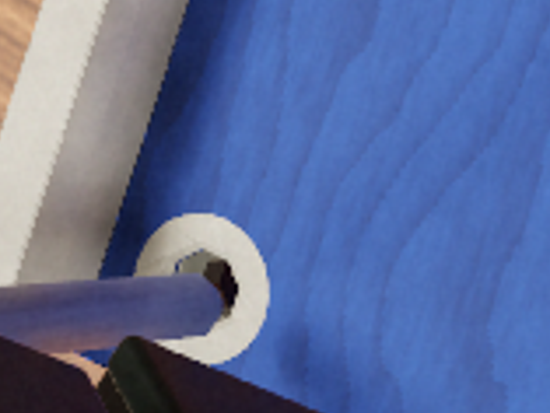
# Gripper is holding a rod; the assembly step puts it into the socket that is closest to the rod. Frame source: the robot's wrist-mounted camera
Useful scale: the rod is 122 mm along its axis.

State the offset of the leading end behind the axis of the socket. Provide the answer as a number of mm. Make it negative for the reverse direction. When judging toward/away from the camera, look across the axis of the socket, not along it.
-5.8
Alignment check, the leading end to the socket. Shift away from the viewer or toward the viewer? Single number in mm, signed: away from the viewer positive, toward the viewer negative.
+5.8
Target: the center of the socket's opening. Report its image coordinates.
(199, 289)
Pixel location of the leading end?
(210, 304)
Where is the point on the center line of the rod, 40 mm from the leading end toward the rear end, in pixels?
(38, 320)
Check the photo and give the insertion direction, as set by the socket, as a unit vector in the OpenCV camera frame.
[0.49, 0.10, 0.87]
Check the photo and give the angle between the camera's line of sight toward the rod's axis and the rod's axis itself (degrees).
25°
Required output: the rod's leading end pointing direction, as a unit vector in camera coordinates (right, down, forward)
[0.47, 0.12, 0.87]
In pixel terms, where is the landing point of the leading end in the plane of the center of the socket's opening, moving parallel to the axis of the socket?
(245, 299)
